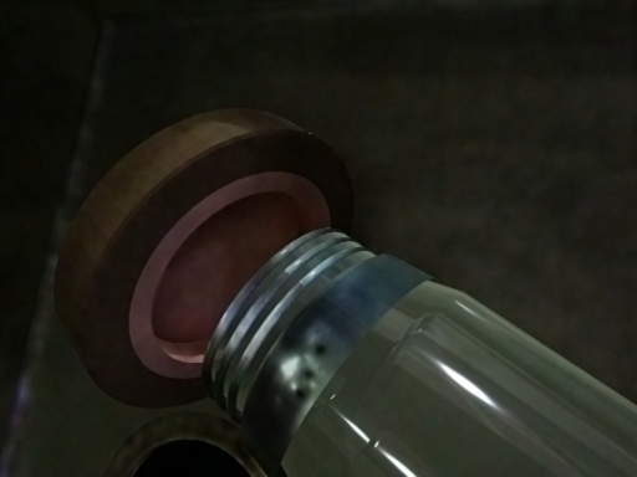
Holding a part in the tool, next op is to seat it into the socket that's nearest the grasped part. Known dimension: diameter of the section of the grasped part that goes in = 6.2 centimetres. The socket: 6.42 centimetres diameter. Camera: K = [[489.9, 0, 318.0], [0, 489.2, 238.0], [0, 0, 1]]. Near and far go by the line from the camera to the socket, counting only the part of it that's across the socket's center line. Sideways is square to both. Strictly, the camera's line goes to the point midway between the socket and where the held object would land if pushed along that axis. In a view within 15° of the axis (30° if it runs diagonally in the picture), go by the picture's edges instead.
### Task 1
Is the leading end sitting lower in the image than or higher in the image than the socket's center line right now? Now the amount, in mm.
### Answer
0.3 mm higher
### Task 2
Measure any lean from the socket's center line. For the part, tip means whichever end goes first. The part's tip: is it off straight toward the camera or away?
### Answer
Toward, by 8°.
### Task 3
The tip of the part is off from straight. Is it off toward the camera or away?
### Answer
toward
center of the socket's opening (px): (244, 281)
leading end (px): (282, 314)
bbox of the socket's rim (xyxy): [151, 191, 317, 362]
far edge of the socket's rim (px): (282, 315)
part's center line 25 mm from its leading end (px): (345, 366)
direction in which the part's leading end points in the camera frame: [-0.74, -0.52, 0.42]
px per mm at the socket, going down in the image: 3.1
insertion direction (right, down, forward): [-0.68, -0.49, 0.55]
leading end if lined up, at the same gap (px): (281, 315)
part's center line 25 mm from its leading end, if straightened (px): (340, 367)
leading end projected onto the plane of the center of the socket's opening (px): (245, 280)
